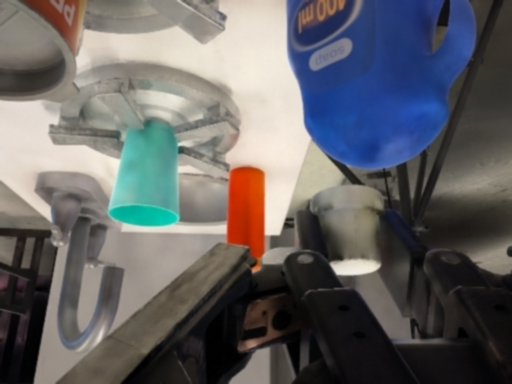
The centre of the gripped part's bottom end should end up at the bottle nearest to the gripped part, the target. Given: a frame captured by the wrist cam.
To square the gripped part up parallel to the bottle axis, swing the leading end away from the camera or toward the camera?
Toward
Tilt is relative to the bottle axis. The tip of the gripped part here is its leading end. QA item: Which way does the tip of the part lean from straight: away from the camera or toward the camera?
The tip leans 4° away from the camera.
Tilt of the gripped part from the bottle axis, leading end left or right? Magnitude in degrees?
1 deg left
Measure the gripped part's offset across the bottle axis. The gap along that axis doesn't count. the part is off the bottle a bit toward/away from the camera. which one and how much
toward, 6 mm
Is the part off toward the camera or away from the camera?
toward the camera
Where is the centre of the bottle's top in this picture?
[383, 162]
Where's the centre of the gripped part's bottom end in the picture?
[345, 200]
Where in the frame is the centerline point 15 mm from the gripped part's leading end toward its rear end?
[349, 240]
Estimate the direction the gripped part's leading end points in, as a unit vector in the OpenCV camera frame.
[0.01, -0.90, 0.43]
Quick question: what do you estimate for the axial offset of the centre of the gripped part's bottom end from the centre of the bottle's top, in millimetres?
16
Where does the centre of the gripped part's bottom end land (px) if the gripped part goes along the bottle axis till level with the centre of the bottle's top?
[343, 159]
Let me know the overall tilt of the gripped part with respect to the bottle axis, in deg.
4
